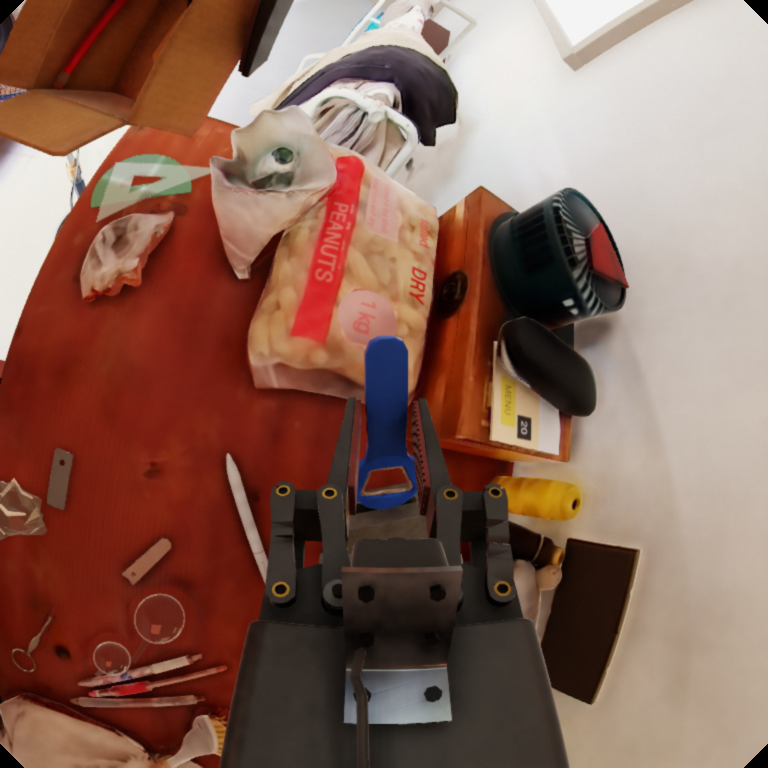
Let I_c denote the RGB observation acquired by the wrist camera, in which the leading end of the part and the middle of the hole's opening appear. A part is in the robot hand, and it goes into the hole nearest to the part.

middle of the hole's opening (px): (382, 504)
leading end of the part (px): (386, 506)
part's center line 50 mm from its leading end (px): (386, 450)
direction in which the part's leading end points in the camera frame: [0.00, 0.91, 0.42]
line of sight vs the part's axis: 46°
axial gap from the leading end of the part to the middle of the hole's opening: 6.8 mm
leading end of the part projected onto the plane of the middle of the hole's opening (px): (386, 513)
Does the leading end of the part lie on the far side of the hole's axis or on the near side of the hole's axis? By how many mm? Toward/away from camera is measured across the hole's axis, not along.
near side, 10.0 mm
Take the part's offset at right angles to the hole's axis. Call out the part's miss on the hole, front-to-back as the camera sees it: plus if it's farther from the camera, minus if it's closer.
-10.0 mm
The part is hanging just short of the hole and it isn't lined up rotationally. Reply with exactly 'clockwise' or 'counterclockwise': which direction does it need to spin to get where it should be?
counterclockwise
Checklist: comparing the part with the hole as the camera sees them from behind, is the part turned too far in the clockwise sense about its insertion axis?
Yes
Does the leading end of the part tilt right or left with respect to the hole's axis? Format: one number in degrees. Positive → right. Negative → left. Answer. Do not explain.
+1
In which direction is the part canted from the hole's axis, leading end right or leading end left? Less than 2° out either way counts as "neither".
neither
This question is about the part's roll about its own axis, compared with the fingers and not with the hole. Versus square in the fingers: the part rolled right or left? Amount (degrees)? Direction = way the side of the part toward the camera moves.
right, 10°
